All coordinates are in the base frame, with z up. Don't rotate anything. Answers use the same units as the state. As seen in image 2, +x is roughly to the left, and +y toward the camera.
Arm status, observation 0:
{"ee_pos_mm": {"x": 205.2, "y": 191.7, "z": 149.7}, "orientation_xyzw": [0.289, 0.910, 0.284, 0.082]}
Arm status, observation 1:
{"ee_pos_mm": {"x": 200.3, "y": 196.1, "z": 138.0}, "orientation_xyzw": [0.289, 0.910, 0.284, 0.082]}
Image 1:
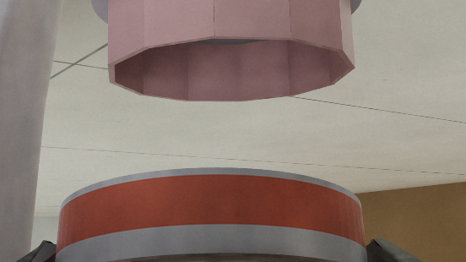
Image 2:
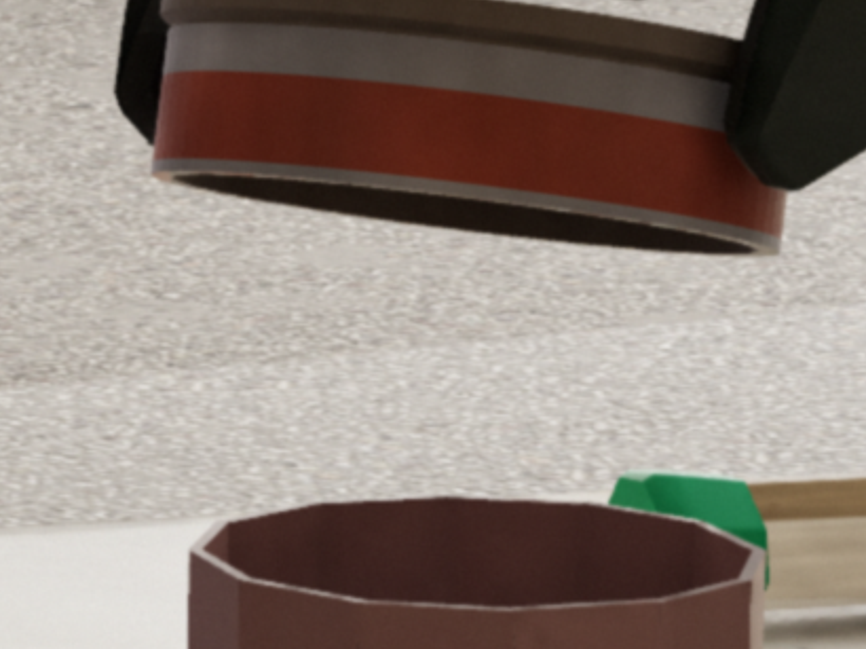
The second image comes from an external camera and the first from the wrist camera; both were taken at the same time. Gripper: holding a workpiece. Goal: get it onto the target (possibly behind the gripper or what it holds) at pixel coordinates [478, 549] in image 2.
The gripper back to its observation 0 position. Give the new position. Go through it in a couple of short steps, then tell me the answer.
Now at {"x": 200.3, "y": 196.1, "z": 138.0}
Move by {"x": 4.9, "y": -4.4, "z": 11.7}
x: 200.3 + 4.9 = 205.2
y: 196.1 - 4.4 = 191.7
z: 138.0 + 11.7 = 149.7
So: {"x": 205.2, "y": 191.7, "z": 149.7}
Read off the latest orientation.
[0.289, 0.910, 0.284, 0.082]
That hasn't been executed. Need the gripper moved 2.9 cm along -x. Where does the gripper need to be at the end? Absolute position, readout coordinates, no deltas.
{"x": 171.3, "y": 196.1, "z": 138.0}
